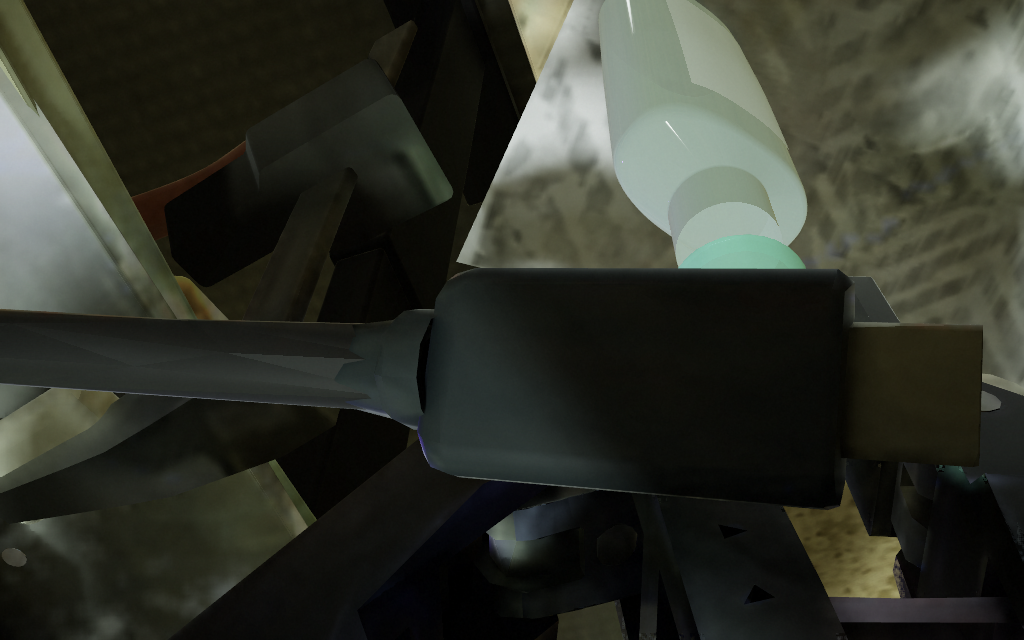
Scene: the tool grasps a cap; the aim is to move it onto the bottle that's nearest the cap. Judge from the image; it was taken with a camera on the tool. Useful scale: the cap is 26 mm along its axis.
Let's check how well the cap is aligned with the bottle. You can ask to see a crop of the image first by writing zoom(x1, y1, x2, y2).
zoom(620, 150, 870, 400)
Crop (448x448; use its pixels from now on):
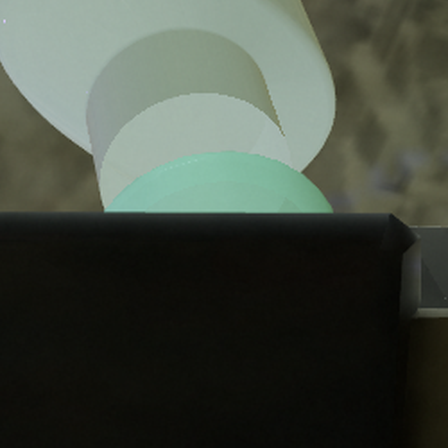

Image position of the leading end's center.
(211, 258)

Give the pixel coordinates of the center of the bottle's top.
(195, 177)

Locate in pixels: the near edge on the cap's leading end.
(182, 154)

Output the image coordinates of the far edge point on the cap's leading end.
(238, 354)

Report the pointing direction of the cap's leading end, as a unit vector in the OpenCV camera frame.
[0.01, -0.57, 0.82]

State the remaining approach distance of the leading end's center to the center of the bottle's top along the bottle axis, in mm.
9.2 mm

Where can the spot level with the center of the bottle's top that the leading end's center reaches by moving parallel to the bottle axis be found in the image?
(197, 205)

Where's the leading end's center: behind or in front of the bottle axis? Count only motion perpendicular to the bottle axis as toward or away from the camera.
behind

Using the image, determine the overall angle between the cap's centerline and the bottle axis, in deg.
1 deg
